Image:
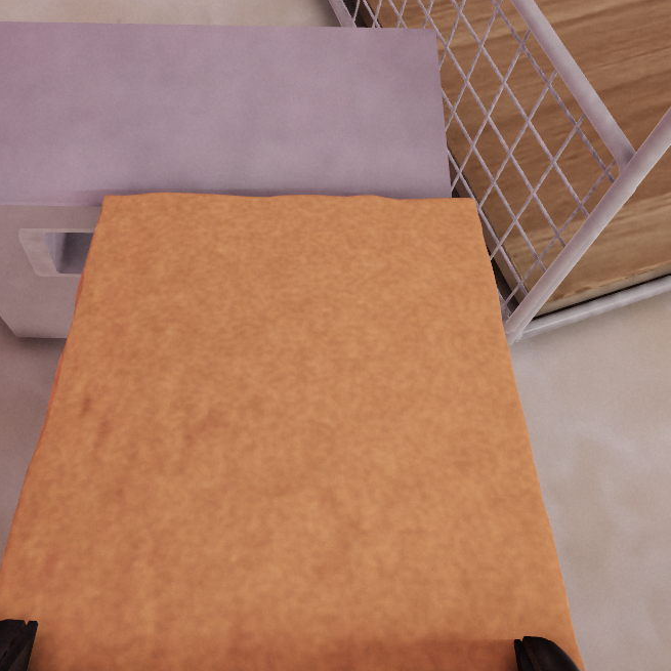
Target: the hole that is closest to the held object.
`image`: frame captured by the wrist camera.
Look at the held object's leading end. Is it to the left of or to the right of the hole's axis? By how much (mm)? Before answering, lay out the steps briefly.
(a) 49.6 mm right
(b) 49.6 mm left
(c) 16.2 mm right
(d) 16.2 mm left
Leading end at (282, 227), hole at (202, 256)
Gap along the axis ≈ 9.4 mm
Pushed straight in, it lands at (284, 186)
Its miss has a component of 77.0 px to the right
Scale that way ≈ 4.76 px/mm
Offset = 77.0 / 4.76 = 16.2 mm
Answer: c
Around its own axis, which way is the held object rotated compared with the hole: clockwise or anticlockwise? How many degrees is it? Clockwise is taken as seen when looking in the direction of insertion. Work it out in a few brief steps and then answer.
Across its leading end, its midline runs from (102, 223) to (464, 231)
Matched to the hole, that would run from (102, 223) to (464, 232)
So it's rolled about 0°
Answer: 0 deg
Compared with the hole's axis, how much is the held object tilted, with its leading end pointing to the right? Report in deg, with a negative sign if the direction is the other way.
1
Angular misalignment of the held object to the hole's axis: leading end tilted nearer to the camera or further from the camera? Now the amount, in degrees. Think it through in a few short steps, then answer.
If it were straight, the held object would be seen about 59° from end-on
It's seen about 43° from end-on
Its tail end leans 59 - 43 = 16° nearer to the camera, so its leading end points further from the camera
Answer: 16 deg further
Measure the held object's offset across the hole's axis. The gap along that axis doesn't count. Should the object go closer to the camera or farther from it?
Farther
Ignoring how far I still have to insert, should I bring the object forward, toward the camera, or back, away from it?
I should bring it back.
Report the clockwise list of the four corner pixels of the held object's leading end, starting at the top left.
(95, 186), (474, 195), (456, 265), (111, 257)
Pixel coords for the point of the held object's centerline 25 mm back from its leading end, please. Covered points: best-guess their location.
(279, 332)
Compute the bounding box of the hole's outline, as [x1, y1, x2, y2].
[35, 230, 362, 279]
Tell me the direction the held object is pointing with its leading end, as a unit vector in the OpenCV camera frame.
[0.03, -0.73, 0.68]
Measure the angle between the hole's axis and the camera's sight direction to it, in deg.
61
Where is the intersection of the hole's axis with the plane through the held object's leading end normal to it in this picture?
(199, 293)
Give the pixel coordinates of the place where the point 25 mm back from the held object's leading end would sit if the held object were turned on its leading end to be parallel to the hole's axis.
(279, 352)
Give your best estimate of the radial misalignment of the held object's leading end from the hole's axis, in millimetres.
34.1
